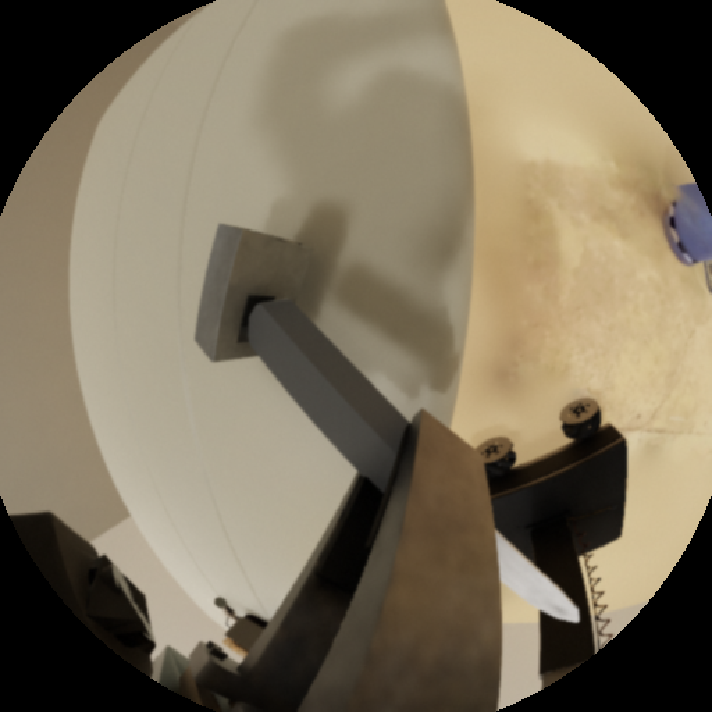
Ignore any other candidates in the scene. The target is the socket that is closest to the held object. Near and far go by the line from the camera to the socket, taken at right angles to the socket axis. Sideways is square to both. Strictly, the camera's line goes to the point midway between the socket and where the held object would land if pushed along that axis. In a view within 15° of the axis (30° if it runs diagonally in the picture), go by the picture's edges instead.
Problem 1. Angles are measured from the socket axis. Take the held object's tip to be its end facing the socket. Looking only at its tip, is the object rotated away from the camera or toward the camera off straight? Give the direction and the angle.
Toward the camera, 9°
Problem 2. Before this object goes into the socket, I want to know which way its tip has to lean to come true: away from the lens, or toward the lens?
Away from the lens
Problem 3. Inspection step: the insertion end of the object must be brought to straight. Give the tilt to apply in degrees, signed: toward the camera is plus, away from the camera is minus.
-9°
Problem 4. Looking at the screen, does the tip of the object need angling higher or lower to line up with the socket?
Lower
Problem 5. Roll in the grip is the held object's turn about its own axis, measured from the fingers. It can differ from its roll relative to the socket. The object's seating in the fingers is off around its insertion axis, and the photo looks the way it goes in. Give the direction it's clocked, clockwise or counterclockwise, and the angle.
counterclockwise, 11°
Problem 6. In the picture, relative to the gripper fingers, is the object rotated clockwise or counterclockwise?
It's rotated counterclockwise.
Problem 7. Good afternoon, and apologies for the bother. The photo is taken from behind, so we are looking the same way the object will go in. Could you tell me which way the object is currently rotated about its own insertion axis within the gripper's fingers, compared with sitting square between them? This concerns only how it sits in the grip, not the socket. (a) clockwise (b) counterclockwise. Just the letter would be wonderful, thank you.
b
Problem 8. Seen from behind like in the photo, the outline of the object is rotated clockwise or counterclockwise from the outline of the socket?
counterclockwise
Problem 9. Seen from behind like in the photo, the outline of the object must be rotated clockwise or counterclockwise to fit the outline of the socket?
clockwise
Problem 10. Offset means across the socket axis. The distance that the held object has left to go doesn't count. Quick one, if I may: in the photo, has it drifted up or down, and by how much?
Up, 2.9 mm
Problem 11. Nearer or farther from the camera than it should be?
nearer
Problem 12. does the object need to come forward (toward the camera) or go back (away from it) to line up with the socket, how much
back, 2.5 mm
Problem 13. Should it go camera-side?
No.
